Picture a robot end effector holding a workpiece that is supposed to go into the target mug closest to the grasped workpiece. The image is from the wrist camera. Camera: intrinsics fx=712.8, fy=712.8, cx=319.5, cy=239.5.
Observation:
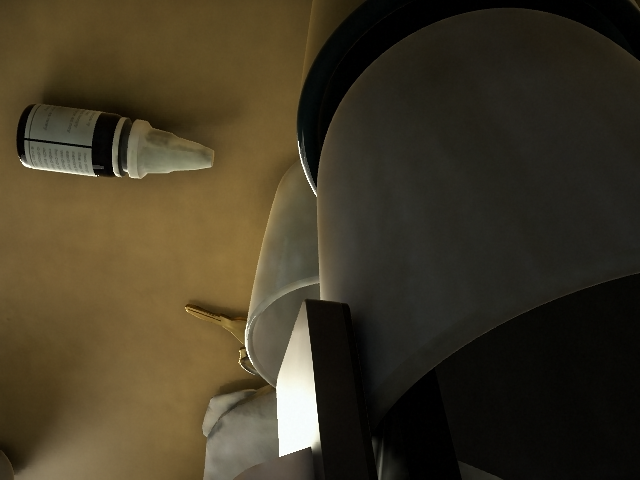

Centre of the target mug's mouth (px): (477, 142)
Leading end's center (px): (475, 157)
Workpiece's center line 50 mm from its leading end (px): (547, 304)
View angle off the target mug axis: 35 deg
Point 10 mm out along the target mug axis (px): (481, 165)
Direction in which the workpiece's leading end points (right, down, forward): [-0.10, -0.64, 0.76]
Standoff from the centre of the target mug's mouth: 14.9 mm
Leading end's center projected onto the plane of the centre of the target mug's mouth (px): (469, 123)

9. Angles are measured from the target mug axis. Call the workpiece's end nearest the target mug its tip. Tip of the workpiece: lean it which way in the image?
Right

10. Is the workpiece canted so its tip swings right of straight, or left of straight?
Left

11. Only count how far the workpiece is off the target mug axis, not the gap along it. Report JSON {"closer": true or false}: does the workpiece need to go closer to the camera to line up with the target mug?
{"closer": false}

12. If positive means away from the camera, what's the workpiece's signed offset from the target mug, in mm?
-6.2 mm
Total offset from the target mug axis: 6.3 mm
